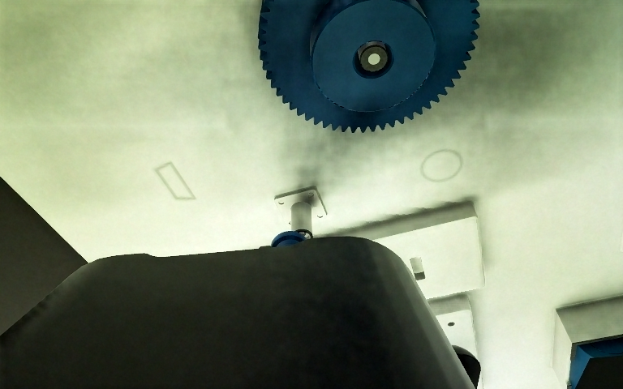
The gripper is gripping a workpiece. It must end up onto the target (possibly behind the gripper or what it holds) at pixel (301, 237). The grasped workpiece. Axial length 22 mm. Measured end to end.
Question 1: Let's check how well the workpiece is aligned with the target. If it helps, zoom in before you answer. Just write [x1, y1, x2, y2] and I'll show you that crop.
[240, 190, 340, 290]
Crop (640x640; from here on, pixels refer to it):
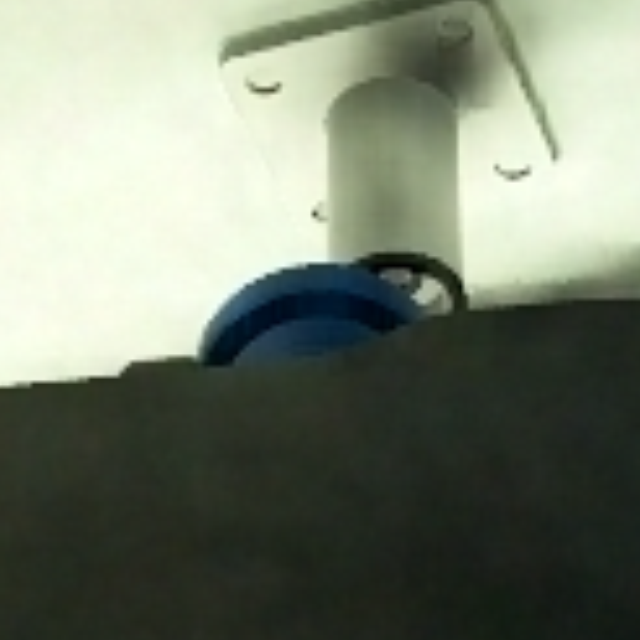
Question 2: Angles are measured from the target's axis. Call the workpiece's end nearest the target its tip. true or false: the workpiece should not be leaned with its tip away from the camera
true
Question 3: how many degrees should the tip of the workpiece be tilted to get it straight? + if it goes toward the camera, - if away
+20°
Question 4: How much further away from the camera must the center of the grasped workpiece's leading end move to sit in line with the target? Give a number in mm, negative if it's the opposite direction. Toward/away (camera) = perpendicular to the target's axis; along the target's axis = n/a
-0.1
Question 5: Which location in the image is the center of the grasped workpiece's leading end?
(321, 371)
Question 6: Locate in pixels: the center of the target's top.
(395, 306)
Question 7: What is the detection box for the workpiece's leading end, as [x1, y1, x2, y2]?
[193, 258, 448, 480]
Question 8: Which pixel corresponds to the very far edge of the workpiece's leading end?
(322, 481)
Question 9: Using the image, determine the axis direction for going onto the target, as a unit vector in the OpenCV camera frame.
[-0.03, -0.67, 0.74]
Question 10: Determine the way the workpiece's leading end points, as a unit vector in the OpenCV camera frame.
[-0.03, -0.38, 0.92]
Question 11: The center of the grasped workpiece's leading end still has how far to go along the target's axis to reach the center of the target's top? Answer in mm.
4.9 mm
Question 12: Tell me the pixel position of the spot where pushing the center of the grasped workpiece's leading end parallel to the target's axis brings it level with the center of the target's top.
(321, 309)
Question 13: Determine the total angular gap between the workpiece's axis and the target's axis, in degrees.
20
